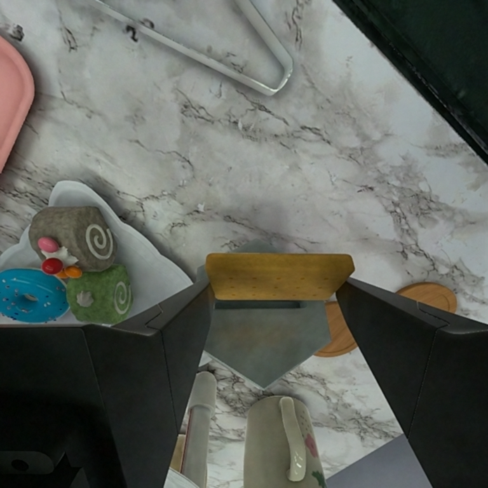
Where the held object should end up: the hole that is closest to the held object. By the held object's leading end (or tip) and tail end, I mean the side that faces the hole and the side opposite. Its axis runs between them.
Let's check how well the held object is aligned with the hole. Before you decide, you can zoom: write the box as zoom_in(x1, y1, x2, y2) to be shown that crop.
zoom_in(140, 180, 340, 380)
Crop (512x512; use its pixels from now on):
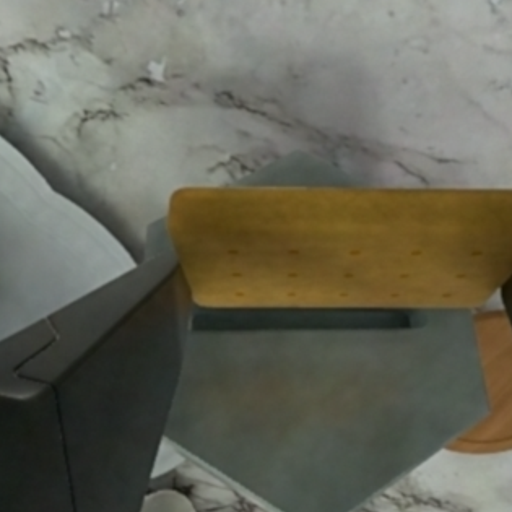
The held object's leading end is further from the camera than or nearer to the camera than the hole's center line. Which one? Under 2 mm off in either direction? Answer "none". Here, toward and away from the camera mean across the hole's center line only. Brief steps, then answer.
Leading end at [338, 291], hole at [306, 311]
Gap along the axis ≈ 27.4 mm
Pushed straight in, it lands at [323, 328]
Its miss has a component of 10.1 px nearer to the camera
Scale that way ≈ 4.03 px/mm
Offset = 10.1 / 4.03 = 2.5 mm
Answer: nearer
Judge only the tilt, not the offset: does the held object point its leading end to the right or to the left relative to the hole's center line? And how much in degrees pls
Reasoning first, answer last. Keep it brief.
Leading end at [338, 291]
30 mm back along its center line: [359, 225]
If it were straight, that would be at [361, 229]
The difference has a component of 3.1 px to the left
At about 6.42 px/mm, that's 3.1 / 6.42 = 0.5 mm
Its tail end leans asin(0.5 / 30) = 1° that way, so its leading end points to the right
Answer: right, 1°
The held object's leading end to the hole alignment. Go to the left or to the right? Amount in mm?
left, 5.2 mm
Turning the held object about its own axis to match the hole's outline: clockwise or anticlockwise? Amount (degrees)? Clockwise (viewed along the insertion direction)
anticlockwise, 1°
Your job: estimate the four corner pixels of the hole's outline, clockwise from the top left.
[185, 294], [424, 292], [429, 329], [183, 331]
